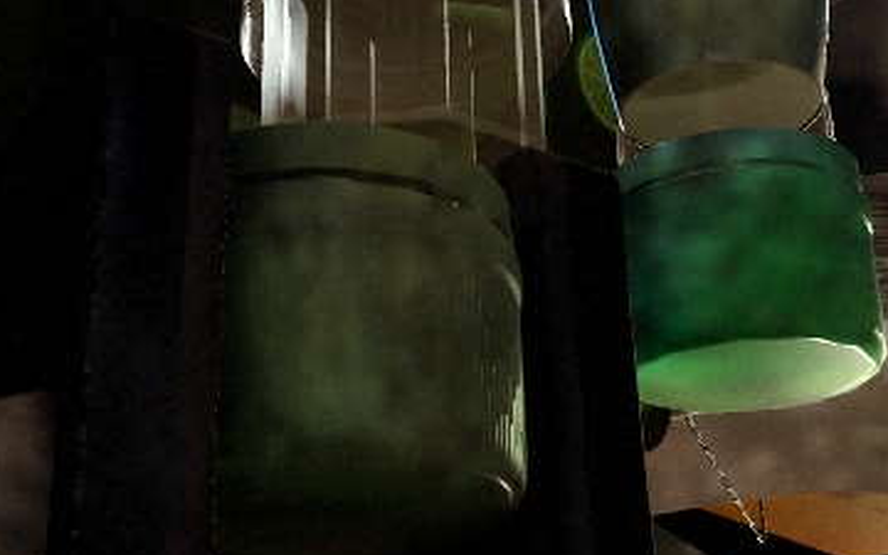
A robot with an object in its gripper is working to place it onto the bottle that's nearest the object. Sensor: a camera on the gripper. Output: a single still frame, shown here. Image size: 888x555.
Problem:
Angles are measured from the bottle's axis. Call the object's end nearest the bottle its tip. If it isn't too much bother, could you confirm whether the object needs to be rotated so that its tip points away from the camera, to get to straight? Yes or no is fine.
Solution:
No
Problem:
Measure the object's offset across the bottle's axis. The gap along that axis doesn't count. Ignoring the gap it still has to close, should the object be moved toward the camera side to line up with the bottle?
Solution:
No
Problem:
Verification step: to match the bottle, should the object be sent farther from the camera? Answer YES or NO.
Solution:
YES
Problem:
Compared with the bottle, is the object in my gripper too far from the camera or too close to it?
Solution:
It's too close to the camera.
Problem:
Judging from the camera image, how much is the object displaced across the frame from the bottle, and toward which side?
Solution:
5.9 mm toward the left
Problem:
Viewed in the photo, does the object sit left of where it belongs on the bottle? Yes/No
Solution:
Yes
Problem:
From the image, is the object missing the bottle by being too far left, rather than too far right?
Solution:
Yes
